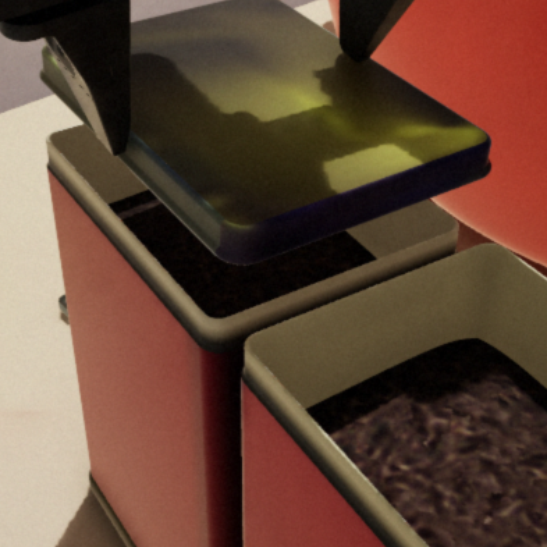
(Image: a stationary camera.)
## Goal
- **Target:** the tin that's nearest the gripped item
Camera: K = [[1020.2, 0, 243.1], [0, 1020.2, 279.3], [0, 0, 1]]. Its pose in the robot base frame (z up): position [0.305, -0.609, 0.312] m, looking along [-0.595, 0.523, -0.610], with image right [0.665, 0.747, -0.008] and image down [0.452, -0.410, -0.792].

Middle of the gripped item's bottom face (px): (252, 120)
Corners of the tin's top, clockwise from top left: (38, 134), (258, 73), (469, 227), (210, 327)
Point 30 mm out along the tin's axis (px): (237, 95)
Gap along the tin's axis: 20.6 mm
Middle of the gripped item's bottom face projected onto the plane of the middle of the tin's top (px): (252, 175)
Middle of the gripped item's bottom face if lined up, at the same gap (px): (238, 122)
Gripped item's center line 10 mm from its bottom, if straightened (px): (252, 91)

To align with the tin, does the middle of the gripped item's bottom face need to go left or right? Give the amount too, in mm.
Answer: Left, 4.4 mm

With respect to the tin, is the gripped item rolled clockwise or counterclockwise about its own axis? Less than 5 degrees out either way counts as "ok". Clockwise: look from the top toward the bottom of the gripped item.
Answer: ok

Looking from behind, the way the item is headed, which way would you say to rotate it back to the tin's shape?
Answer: Clockwise.

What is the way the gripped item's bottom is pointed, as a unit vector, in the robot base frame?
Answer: [-0.04, -0.01, -1.00]

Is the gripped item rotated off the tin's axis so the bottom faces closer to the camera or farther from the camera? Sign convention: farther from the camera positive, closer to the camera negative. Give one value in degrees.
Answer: +1

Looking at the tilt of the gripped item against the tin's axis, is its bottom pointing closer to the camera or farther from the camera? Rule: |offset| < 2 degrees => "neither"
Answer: neither

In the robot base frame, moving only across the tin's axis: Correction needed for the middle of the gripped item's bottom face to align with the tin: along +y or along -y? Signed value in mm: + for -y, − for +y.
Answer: +4.0

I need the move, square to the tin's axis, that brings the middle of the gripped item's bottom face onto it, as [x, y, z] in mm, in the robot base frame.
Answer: [-2.1, -4.0, 0.0]

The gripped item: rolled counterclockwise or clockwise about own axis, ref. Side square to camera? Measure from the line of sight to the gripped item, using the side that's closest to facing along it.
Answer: Counterclockwise

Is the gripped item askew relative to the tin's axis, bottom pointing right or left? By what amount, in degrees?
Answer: Left, 2 degrees

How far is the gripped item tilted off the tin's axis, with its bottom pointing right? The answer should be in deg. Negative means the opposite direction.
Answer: -2
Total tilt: 2 degrees
